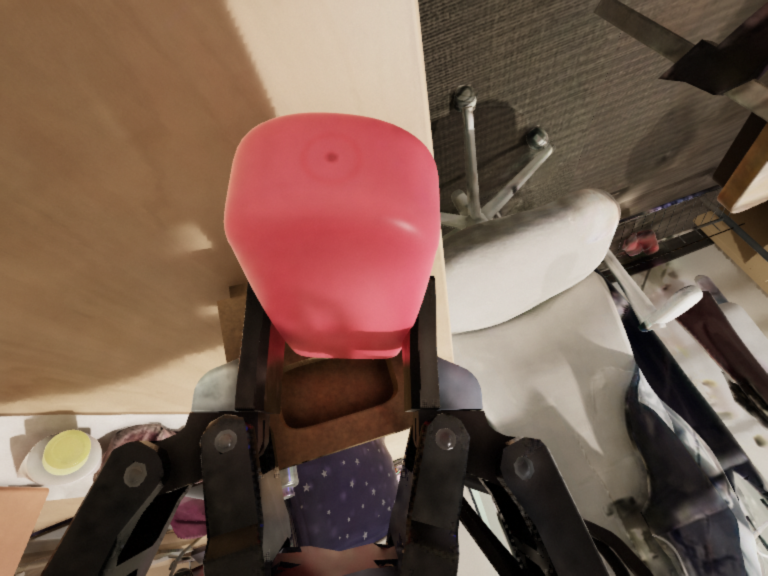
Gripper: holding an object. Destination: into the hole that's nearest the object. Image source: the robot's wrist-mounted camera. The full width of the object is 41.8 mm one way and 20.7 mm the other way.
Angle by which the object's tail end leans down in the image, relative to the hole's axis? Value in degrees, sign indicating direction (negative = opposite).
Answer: 1

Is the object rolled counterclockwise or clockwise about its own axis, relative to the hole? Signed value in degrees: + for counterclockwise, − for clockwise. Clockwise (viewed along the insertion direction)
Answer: -17

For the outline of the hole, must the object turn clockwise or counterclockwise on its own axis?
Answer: counterclockwise

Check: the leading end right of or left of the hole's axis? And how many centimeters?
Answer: right, 0.33 cm

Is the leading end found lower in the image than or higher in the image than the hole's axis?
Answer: higher

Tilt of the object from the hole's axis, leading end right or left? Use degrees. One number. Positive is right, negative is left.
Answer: 3

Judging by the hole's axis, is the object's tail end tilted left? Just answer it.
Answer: yes
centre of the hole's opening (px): (336, 383)
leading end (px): (347, 331)
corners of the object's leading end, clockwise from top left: (295, 304), (400, 308), (400, 360), (290, 357)
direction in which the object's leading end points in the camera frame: [-0.07, 0.33, 0.94]
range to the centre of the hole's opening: 14.8 cm

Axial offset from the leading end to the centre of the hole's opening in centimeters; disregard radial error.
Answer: Hard to tell when looking along the axis: about 0.00 to 0.60 cm. A side view would help.
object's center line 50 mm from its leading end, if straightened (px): (354, 287)
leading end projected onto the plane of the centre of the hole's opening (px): (347, 333)
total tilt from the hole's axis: 3 degrees
